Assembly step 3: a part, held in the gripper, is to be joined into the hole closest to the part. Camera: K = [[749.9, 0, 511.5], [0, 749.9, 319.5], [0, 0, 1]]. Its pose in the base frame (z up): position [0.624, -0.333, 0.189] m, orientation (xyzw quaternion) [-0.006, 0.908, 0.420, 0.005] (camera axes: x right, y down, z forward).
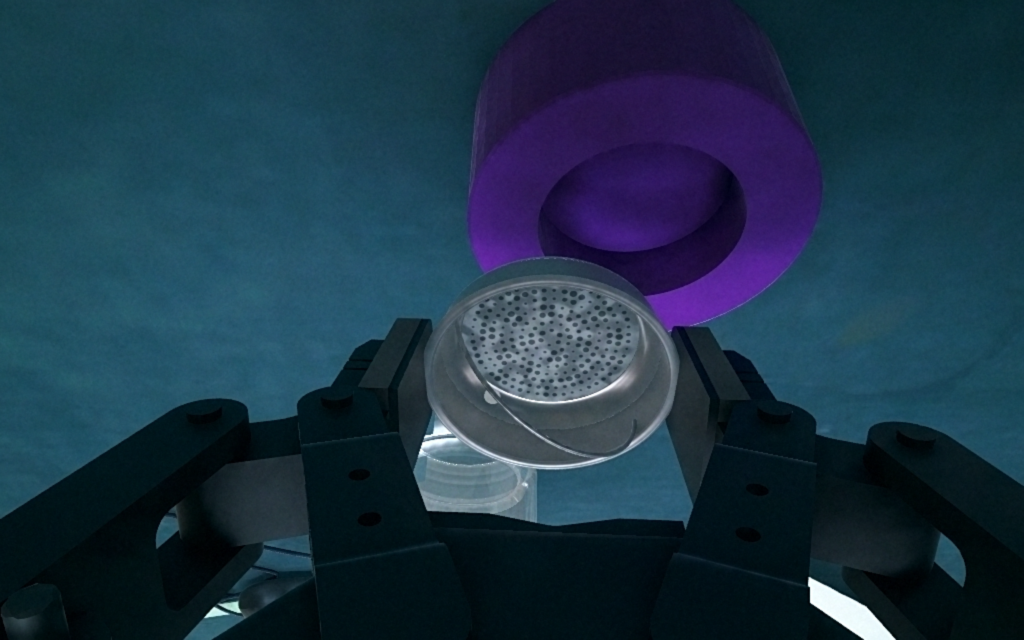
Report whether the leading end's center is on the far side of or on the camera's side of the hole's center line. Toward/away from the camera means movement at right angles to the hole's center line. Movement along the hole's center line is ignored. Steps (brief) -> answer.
Leading end at x=550, y=336, hole at x=640, y=227
Gap along the axis ≈ 42.9 mm
Pushed straight in, it lands at x=546, y=204
Its miss has a component of 32.1 px towards the camera
Scale that way ≈ 2.92 px/mm
Offset = 32.1 / 2.92 = 11.0 mm
=> Camera's side
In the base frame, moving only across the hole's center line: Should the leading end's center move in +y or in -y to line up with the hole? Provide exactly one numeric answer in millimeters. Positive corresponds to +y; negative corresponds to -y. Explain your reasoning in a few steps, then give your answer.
Move right ≈ 23.3 mm, along [-0.99, -0.15, 0.00]
Move away from the camera ≈ 11.0 mm, along [-0.15, 0.99, 0.00]
y: 23.3 × -0.15 + 11.0 × 0.99 = 7.4 mm
=> 7.4
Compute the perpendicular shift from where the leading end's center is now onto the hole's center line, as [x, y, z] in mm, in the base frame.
[-24.7, 7.3, 0.0]
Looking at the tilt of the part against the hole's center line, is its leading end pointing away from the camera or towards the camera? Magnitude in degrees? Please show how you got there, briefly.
If it were straight, the part would be seen about 51° from end-on
It's seen about 39° from end-on
Its tail end leans 51 - 39 = 12° towards the camera, so its leading end points away from the camera
=> Away, 12°
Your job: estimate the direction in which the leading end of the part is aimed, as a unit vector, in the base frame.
[-0.03, 0.21, -0.98]
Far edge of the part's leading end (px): x=560, y=406
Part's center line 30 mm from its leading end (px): x=549, y=438
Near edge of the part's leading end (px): x=538, y=254
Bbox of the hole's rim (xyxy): [537, 142, 746, 296]
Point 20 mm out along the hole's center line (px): x=648, y=283
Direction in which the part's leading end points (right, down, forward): [0.04, -0.61, 0.79]
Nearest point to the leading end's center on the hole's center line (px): x=659, y=358
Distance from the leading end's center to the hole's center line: 25.8 mm
